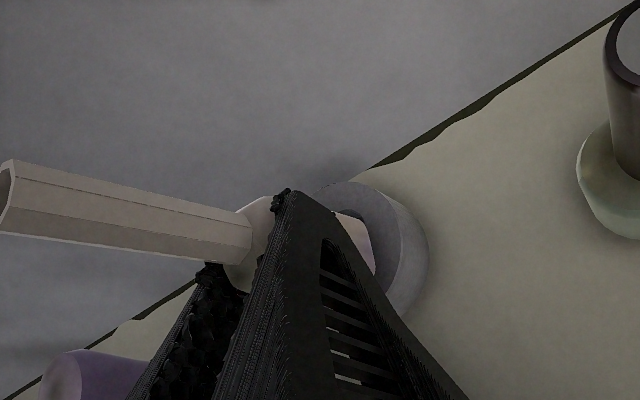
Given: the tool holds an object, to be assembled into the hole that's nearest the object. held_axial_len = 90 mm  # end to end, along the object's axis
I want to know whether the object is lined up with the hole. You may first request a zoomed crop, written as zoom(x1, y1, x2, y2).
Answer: zoom(120, 30, 490, 400)
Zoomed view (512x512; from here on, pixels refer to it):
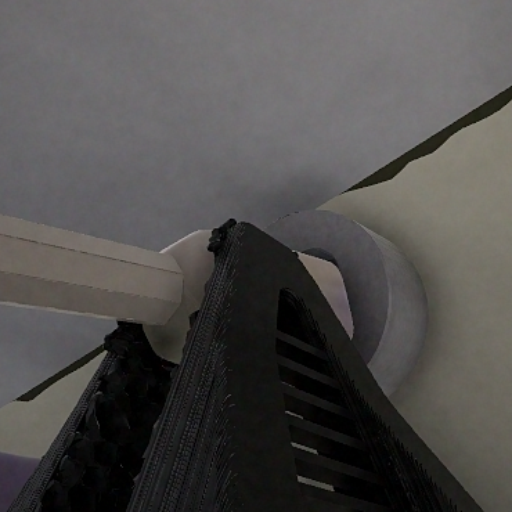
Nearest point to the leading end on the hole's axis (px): (292, 302)
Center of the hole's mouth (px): (298, 304)
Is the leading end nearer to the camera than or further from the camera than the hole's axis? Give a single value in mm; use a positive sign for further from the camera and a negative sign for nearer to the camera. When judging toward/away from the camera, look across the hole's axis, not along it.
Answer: -6.4
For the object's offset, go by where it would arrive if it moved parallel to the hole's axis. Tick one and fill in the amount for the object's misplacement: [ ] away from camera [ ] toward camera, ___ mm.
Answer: Toward camera, 6.4 mm
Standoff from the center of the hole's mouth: 2.5 mm
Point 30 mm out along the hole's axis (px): (213, 277)
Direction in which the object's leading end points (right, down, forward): [0.65, 0.21, 0.73]
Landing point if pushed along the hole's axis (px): (319, 320)
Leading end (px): (313, 318)
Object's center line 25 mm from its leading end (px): (232, 303)
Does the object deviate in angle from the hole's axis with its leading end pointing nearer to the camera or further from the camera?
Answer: Nearer
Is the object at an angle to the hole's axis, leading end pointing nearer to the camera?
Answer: Yes
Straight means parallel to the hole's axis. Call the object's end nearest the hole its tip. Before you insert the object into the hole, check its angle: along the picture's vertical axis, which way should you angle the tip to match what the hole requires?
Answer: Down
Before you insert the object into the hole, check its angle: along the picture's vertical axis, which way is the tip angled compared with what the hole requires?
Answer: Up
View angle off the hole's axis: 34 deg
